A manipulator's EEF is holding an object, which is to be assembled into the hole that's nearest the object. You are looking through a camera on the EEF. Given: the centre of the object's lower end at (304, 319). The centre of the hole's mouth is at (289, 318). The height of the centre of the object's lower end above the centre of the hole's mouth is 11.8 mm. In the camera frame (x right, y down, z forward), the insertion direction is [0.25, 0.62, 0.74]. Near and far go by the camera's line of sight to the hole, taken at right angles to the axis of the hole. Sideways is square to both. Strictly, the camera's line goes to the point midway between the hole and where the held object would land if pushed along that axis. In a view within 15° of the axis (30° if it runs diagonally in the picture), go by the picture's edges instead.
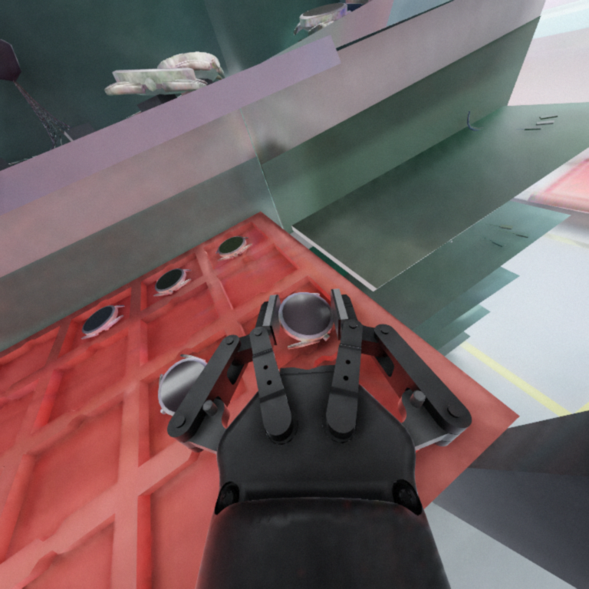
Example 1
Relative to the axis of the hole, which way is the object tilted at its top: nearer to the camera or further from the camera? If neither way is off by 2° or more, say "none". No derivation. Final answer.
Nearer

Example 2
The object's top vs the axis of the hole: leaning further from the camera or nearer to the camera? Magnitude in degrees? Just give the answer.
Nearer, 8.8°

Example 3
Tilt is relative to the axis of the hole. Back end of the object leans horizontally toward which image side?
Right

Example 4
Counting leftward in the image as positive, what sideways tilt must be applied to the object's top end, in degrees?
18.7°
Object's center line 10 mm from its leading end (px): (306, 313)
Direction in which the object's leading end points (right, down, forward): [-0.10, 0.62, 0.78]
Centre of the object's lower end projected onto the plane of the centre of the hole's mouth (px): (307, 326)

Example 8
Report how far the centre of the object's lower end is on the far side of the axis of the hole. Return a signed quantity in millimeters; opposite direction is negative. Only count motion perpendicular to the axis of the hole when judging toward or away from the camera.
-16.6

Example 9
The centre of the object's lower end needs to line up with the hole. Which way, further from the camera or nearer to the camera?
Further

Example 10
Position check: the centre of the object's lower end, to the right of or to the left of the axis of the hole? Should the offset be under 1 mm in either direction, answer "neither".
Right

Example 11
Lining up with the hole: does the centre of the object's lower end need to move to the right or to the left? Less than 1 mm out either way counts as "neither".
Left
